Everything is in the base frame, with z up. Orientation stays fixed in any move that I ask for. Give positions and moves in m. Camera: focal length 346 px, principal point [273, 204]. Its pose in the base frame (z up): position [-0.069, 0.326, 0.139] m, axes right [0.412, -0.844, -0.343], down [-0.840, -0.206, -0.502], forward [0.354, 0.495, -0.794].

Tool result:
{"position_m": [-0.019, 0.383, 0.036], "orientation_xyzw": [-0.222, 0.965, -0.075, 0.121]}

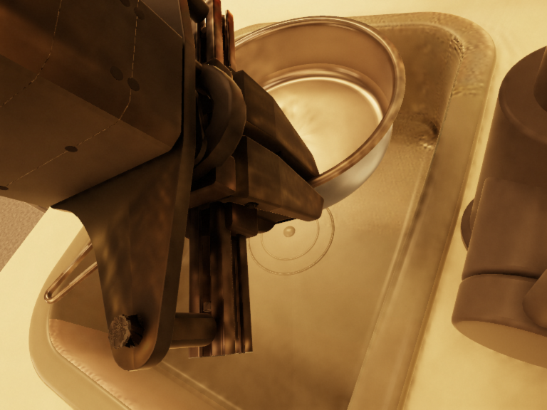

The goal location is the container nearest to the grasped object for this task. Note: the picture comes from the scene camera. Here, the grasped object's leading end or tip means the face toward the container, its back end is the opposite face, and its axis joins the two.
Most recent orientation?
[-0.222, 0.965, -0.075, 0.121]
